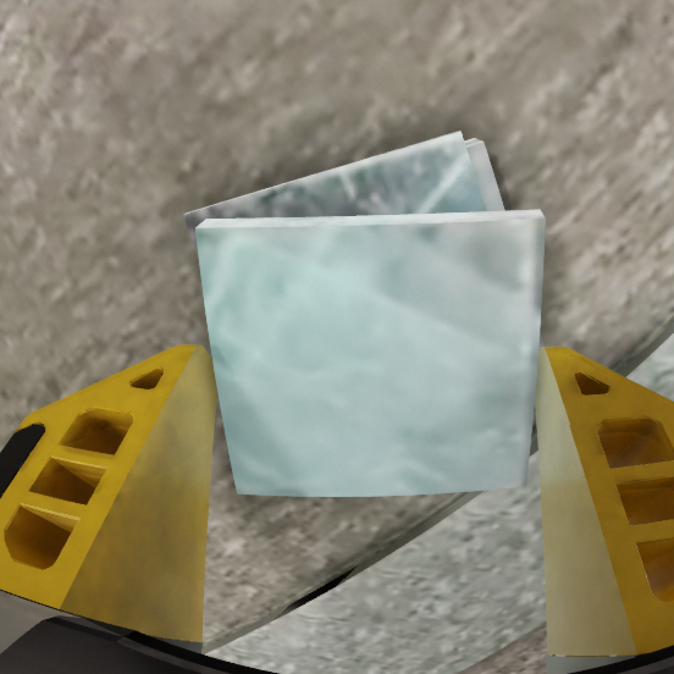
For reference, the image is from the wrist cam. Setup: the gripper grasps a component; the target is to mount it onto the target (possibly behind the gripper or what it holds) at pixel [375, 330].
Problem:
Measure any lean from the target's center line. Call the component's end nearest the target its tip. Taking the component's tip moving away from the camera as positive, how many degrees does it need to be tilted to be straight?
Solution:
5.4°

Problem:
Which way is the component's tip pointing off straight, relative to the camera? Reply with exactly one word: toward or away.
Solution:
toward

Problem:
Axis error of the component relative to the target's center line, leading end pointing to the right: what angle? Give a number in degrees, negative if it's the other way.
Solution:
6.4

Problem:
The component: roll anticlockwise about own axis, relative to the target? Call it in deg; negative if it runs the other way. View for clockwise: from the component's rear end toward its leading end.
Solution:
-14.8

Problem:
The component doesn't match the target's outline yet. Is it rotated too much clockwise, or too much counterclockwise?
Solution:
It's rotated too much clockwise.

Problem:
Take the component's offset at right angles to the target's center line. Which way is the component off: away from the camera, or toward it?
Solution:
away

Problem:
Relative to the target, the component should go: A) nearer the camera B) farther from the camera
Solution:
A

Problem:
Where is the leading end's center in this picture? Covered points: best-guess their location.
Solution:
[373, 367]

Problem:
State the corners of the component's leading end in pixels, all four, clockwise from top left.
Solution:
[200, 215], [540, 210], [522, 480], [243, 476]

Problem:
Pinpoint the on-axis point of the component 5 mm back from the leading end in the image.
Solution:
[371, 380]

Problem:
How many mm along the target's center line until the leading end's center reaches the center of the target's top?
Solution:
11.7 mm

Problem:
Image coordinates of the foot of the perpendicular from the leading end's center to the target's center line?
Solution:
[376, 351]

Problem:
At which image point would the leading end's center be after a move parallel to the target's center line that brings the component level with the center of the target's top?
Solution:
[372, 345]

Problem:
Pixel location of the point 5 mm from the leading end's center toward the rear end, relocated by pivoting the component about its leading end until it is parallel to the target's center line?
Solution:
[373, 378]
